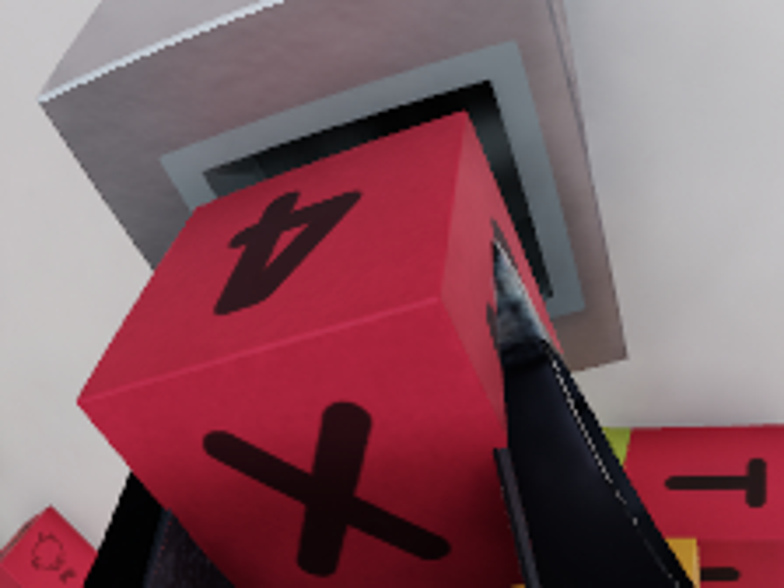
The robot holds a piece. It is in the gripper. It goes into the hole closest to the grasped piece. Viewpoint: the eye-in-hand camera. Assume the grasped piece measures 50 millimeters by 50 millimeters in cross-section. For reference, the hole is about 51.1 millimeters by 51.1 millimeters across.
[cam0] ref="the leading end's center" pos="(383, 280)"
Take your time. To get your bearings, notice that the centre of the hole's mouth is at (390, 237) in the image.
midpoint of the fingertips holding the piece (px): (346, 300)
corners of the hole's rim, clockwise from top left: (201, 172), (490, 78), (554, 297), (315, 360)
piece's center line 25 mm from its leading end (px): (360, 373)
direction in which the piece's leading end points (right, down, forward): [0.09, -0.61, 0.79]
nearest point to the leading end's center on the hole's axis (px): (392, 272)
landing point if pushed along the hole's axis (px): (382, 245)
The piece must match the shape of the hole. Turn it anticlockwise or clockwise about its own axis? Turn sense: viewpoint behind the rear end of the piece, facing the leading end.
clockwise
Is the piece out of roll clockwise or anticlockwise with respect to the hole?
anticlockwise
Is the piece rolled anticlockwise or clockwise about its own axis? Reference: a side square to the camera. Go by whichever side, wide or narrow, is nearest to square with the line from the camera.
anticlockwise
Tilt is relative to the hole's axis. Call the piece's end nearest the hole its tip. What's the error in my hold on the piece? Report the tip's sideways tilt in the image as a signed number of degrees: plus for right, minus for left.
9°
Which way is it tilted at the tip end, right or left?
right
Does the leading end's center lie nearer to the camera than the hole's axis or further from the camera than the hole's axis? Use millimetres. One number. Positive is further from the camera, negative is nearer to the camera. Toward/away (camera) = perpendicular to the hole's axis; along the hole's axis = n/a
1.8
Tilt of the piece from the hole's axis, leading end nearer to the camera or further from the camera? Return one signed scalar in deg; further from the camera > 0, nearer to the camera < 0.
8
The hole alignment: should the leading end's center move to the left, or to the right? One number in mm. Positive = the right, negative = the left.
1.6
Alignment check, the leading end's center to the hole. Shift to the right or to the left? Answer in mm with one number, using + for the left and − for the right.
-1.6
